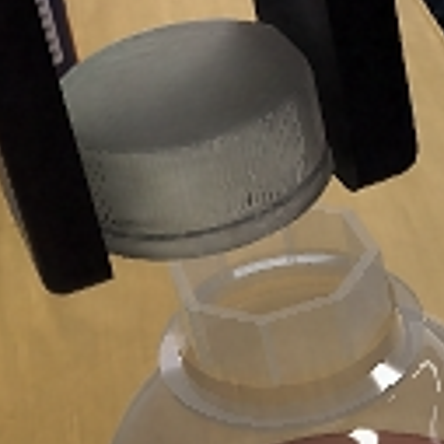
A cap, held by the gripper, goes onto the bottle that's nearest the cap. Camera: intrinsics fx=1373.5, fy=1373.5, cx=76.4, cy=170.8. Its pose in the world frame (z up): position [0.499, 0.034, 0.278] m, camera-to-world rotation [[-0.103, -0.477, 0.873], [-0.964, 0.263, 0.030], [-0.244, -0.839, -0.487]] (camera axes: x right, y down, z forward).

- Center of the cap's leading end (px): (197, 179)
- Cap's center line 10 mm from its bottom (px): (178, 98)
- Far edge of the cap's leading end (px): (184, 114)
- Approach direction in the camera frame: [0.24, 0.84, 0.49]
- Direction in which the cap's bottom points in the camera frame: [0.24, 0.83, 0.50]
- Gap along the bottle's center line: 12 mm
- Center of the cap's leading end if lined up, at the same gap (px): (251, 162)
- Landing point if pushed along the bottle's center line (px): (220, 273)

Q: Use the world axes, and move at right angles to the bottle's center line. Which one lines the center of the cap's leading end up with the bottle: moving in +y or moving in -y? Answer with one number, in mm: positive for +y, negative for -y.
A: -6

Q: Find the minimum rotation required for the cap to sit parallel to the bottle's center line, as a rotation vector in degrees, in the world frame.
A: [0, 1, 0]

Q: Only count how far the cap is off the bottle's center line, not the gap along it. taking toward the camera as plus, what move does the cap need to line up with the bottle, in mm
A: -1 mm

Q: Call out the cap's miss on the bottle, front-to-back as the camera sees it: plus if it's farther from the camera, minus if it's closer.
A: -1 mm

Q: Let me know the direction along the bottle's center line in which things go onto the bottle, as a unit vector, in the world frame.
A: [0.00, 0.00, -1.00]

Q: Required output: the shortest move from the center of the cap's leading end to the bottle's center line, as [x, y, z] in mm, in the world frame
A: [0.5, -6.0, 0.0]

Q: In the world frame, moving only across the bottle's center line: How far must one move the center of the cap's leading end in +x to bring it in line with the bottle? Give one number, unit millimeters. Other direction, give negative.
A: 1

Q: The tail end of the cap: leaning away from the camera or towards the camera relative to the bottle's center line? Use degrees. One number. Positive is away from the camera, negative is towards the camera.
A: -1
